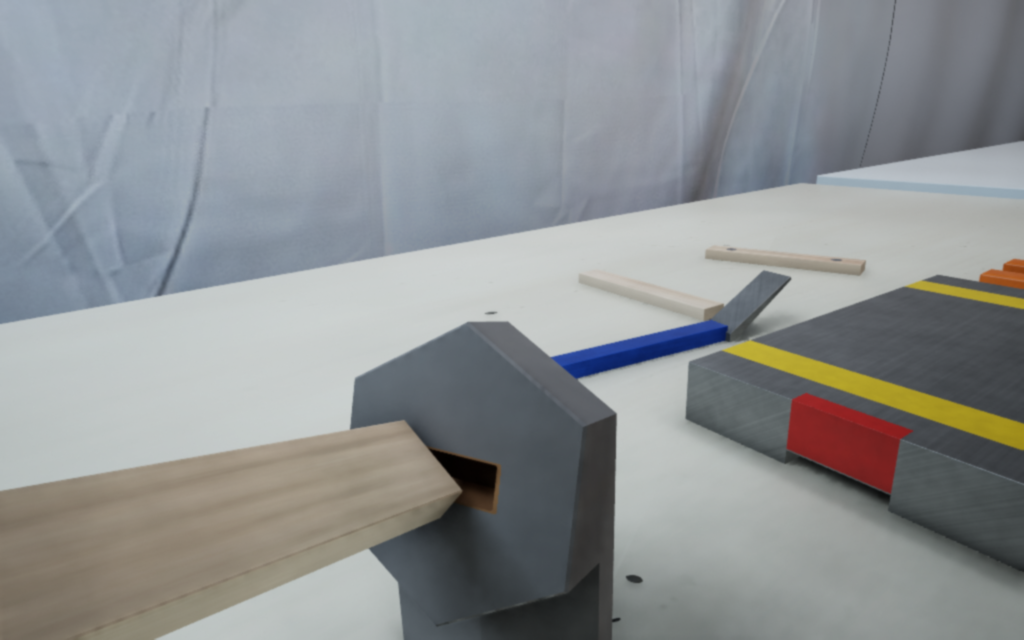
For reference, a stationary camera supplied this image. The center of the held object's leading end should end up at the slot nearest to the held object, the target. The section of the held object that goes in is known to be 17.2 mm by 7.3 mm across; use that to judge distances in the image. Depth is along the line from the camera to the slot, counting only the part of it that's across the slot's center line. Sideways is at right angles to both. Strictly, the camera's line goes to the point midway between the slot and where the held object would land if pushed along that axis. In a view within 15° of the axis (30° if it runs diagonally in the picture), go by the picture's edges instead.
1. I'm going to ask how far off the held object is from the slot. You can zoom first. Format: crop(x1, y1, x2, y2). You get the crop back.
crop(140, 80, 700, 640)
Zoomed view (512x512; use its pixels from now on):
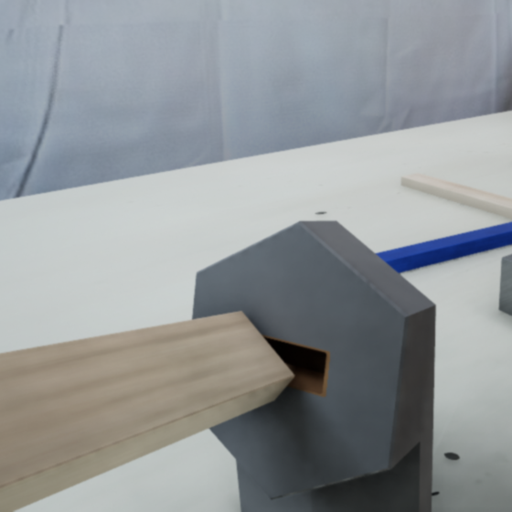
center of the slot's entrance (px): (283, 362)
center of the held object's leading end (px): (258, 354)
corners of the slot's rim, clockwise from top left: (248, 333), (326, 352), (322, 394), (244, 372)
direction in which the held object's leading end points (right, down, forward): [0.46, 0.03, 0.89]
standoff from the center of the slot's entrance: 1.3 mm
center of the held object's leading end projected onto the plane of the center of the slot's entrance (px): (262, 353)

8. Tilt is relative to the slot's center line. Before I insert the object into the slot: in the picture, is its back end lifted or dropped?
Lifted

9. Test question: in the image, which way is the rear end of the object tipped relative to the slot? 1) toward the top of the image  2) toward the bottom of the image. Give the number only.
1

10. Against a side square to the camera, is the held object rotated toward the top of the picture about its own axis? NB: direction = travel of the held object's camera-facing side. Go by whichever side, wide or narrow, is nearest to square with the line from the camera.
yes

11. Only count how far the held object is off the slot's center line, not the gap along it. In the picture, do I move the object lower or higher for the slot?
Move it lower in the picture.

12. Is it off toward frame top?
Yes

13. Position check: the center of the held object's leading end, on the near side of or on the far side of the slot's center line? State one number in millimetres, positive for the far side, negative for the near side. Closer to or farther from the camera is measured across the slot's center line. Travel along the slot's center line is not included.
4.2

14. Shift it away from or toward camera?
Toward

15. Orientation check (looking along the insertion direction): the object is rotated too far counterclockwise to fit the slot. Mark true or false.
False
